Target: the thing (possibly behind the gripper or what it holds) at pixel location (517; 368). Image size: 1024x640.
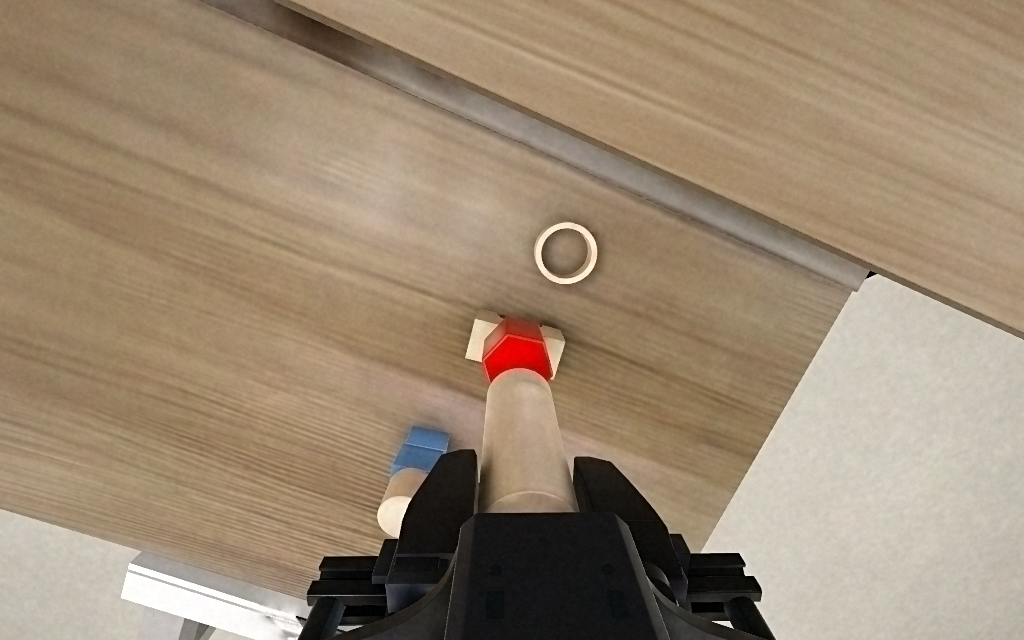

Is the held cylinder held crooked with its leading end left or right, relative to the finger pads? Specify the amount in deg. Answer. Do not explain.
left, 1°
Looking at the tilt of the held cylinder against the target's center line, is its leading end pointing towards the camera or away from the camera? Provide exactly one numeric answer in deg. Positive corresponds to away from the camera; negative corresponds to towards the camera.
0
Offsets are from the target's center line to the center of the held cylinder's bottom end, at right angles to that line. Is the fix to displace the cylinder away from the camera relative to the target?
Yes
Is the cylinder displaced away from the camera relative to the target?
No
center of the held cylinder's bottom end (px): (519, 396)
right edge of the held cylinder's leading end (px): (551, 394)
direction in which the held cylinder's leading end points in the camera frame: [-0.02, -0.26, 0.96]
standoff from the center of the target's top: 0.0475 m
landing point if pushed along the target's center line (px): (516, 361)
